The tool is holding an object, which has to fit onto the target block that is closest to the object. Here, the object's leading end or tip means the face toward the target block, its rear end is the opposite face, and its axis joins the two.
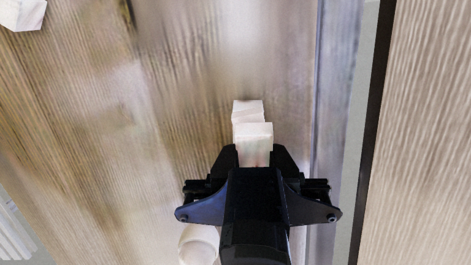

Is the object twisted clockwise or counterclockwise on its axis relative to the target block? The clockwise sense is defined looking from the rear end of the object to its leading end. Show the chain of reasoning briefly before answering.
Across its leading end, its midline runs from [237, 148] to [271, 148]
Matched to the target block, that would run from [238, 150] to [270, 146]
So it's rolled about 10° clockwise
Answer: clockwise
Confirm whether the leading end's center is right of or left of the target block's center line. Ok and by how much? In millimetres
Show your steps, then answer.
Leading end at [254, 148], target block at [253, 144]
Gap along the axis ≈ 14.5 mm
Pushed straight on, it lands at [253, 140]
Its miss has a component of 0.8 px right
Scale that way ≈ 1.08 px/mm
Offset = 0.8 / 1.08 = 0.7 mm
Answer: 0.7 mm right
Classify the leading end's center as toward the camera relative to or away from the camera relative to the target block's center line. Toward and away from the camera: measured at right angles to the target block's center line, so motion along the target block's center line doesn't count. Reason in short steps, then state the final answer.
Leading end at [254, 148], target block at [253, 144]
Gap along the axis ≈ 14.5 mm
Pushed straight on, it lands at [253, 140]
Its miss has a component of 4.1 px toward the camera
Scale that way ≈ 0.94 px/mm
Offset = 4.1 / 0.94 = 4.4 mm
Answer: toward
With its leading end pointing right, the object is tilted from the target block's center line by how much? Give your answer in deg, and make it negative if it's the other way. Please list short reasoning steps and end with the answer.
Leading end at [254, 148]
10 mm back along its center line: [254, 156]
If it were straight, that would be at [254, 154]
The difference has a component of 0.5 px left
At about 1.2 px/mm, that's 0.5 / 1.2 = 0.4 mm
Its rear end leans asin(0.4 / 10) = 2° that way, so its leading end points right
Answer: +2
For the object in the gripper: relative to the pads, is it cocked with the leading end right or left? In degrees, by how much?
0 degrees
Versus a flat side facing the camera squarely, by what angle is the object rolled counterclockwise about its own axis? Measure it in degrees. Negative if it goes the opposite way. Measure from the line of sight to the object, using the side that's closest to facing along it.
0
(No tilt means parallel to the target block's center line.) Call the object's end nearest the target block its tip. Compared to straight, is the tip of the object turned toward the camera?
Yes
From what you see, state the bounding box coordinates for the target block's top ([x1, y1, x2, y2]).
[230, 112, 274, 172]
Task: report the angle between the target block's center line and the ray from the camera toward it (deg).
30
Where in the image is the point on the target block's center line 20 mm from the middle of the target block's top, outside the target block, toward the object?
[254, 156]
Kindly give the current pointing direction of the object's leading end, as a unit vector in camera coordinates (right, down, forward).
[0.05, -0.68, 0.73]
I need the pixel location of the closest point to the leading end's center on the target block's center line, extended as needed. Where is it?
[253, 152]
